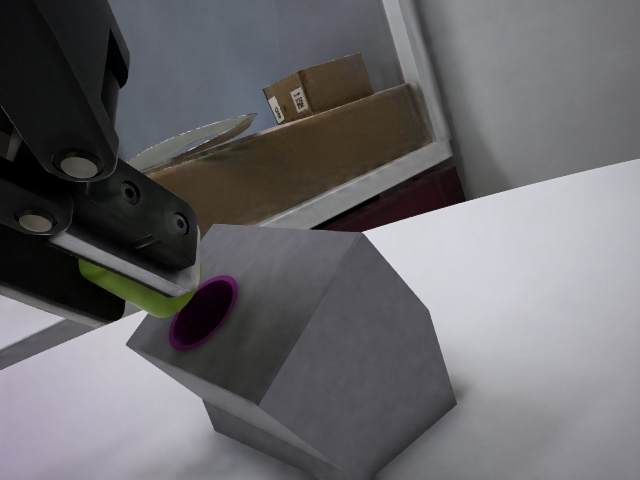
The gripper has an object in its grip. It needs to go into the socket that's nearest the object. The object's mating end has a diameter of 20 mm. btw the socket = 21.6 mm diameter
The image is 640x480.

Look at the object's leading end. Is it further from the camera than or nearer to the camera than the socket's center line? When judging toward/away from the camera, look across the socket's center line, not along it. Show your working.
Leading end at (175, 284), socket at (202, 311)
Gap along the axis ≈ 10.8 mm
Pushed straight in, it lands at (202, 307)
Its miss has a component of 3.0 px further from the camera
Scale that way ≈ 1.76 px/mm
Offset = 3.0 / 1.76 = 1.7 mm
Answer: Further
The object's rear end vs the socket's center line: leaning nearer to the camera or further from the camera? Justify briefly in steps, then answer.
If it were straight, the object would be seen about 65° from end-on
It's seen about 56° from end-on
Its rear end leans 65 - 56 = 9° nearer to the camera, so its leading end points further from the camera
Answer: Nearer
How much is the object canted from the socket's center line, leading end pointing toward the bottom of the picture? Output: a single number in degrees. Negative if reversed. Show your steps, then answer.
Leading end at (175, 284)
10 mm back along its center line: (147, 267)
If it were straight, that would be at (147, 262)
The difference has a component of 4.5 px toward the bottom of the picture
At about 3.99 px/mm, that's 4.5 / 3.99 = 1.1 mm
Its rear end leans asin(1.1 / 10) = 6° that way, so its leading end points toward the top of the picture
Answer: -6
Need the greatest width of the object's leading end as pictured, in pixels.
74 px
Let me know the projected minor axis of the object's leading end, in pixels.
42 px
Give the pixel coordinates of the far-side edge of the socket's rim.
(188, 300)
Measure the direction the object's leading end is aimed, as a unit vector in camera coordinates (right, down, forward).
[0.55, 0.49, 0.68]
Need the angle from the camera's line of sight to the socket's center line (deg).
61°
